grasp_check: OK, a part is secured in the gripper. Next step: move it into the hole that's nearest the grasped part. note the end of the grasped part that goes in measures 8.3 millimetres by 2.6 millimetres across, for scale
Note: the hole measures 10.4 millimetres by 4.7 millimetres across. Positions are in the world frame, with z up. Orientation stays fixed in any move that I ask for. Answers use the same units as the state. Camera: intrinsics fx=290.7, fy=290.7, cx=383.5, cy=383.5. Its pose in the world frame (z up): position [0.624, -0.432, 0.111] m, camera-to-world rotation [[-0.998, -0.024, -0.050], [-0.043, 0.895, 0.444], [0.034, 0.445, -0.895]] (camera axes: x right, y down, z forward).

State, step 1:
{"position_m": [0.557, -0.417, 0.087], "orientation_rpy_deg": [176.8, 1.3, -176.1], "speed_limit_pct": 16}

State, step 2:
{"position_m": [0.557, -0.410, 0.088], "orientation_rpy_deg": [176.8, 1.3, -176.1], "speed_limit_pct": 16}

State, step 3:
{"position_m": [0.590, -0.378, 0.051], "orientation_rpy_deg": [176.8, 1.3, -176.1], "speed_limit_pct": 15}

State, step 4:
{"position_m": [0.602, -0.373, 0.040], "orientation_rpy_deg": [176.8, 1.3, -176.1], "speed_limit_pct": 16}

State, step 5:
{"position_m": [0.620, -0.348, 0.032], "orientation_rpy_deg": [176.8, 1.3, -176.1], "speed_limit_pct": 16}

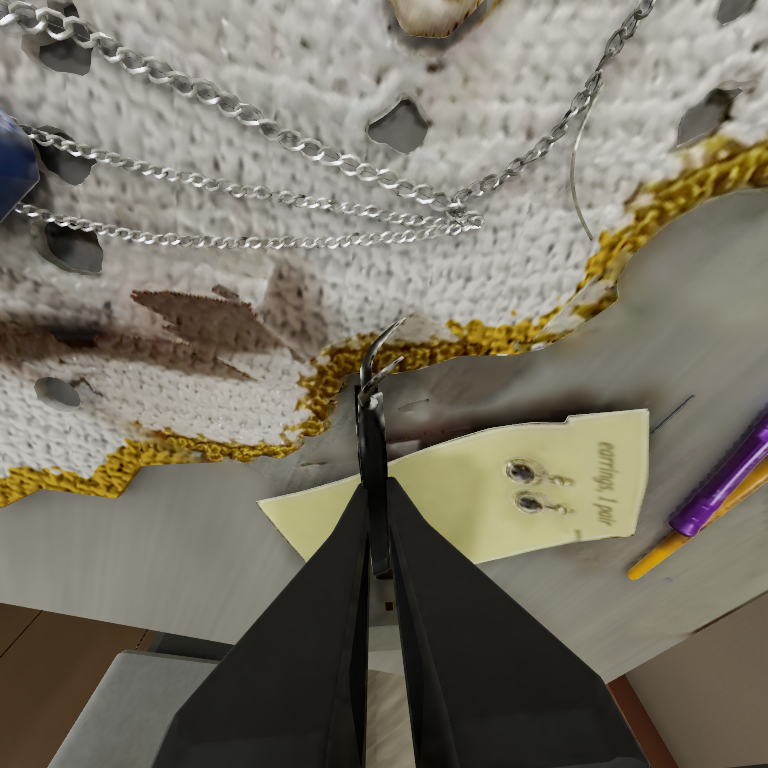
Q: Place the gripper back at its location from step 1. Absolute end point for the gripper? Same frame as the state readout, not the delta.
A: [0.557, -0.417, 0.087]
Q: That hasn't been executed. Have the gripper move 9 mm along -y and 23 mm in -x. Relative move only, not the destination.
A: [-0.023, -0.009, 0.000]
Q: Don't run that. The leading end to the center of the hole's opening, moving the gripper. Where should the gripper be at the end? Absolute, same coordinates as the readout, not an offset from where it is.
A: [0.617, -0.346, 0.031]
